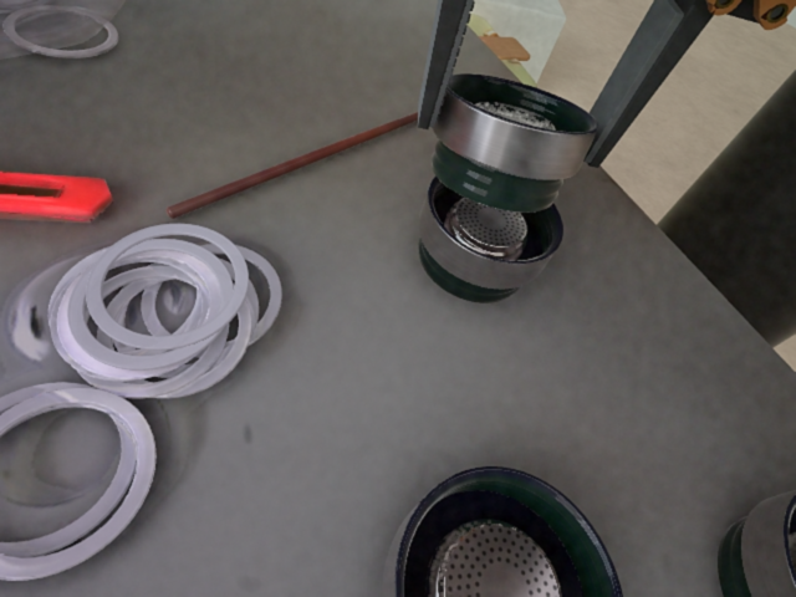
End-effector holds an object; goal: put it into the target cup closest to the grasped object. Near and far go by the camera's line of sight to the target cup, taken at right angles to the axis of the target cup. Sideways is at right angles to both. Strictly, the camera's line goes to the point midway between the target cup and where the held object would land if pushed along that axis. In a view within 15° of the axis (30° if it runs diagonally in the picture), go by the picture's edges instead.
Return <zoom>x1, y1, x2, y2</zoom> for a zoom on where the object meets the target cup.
<zoom>350, 20, 640, 310</zoom>
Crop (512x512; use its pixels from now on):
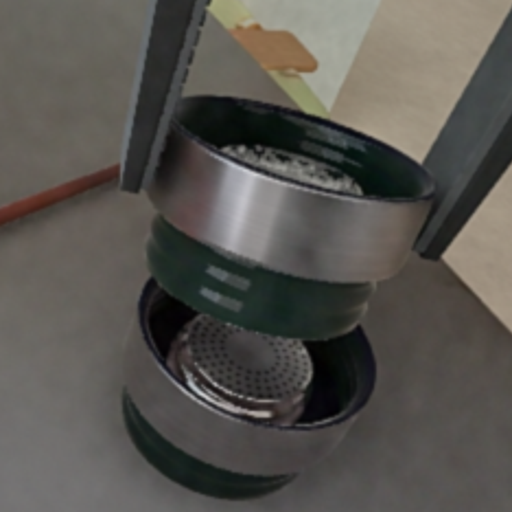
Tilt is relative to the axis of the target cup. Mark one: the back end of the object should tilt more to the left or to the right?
right
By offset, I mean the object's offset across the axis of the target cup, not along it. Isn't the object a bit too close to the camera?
No
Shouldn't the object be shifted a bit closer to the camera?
Yes
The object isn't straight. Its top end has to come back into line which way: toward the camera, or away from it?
toward
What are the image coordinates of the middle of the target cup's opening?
(259, 333)
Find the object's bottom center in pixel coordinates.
(251, 283)
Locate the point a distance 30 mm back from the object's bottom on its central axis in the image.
(291, 171)
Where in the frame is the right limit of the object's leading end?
(358, 321)
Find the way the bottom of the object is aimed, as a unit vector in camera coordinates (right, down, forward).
[-0.21, 0.77, 0.61]
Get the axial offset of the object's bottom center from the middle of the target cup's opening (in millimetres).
9.5 mm
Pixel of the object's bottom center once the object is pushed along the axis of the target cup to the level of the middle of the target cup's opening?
(238, 310)
